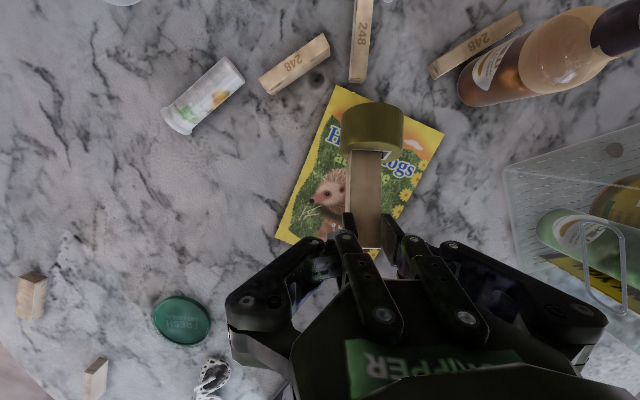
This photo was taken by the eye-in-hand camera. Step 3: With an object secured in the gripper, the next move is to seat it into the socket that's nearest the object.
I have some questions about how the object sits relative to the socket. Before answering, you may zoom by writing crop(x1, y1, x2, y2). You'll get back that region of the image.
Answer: crop(270, 100, 440, 270)
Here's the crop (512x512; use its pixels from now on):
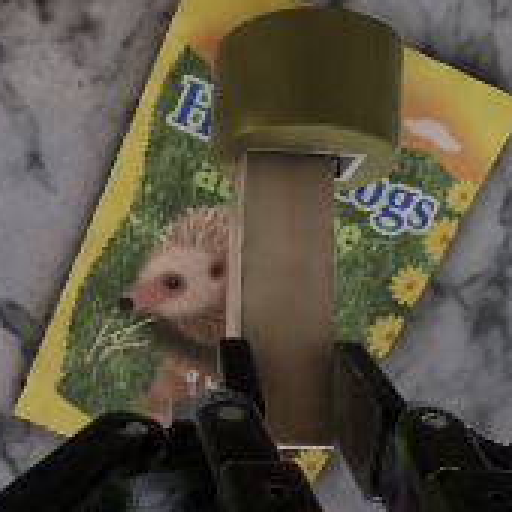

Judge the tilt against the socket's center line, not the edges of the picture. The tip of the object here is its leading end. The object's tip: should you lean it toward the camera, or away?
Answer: toward

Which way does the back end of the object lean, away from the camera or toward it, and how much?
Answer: Toward the camera, 4 degrees.

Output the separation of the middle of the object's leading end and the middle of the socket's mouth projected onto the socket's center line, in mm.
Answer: 1.3

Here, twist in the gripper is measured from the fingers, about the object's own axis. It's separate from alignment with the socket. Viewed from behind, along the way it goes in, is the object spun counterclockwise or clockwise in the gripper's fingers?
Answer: clockwise

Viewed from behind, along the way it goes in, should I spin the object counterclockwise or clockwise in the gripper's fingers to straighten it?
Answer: counterclockwise

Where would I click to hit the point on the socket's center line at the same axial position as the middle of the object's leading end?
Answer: (300, 168)

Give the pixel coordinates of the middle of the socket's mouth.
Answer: (300, 164)

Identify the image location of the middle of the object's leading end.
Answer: (282, 164)

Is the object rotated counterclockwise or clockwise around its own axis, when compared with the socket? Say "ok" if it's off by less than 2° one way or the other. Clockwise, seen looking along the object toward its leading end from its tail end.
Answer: clockwise

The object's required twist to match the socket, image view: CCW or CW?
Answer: CCW

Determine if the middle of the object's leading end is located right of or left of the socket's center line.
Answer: left

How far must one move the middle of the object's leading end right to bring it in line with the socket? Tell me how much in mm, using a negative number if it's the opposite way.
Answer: +5.0

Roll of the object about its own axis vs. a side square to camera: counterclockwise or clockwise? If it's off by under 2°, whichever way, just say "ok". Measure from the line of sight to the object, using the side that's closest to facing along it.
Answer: clockwise

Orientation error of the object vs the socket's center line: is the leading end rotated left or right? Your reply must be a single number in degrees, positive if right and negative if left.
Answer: -4

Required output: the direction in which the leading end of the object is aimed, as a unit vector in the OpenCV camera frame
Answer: [0.04, -0.97, 0.23]

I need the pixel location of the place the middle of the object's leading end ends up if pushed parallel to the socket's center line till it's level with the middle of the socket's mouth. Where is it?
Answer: (282, 160)

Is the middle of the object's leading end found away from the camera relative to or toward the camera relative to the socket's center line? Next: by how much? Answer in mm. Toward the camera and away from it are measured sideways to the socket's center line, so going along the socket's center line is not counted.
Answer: Can't tell exactly from this view: probably between 9.0 mm toward and 1.0 mm away. A closer look or another angle would help.

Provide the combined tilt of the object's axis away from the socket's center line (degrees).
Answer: 5
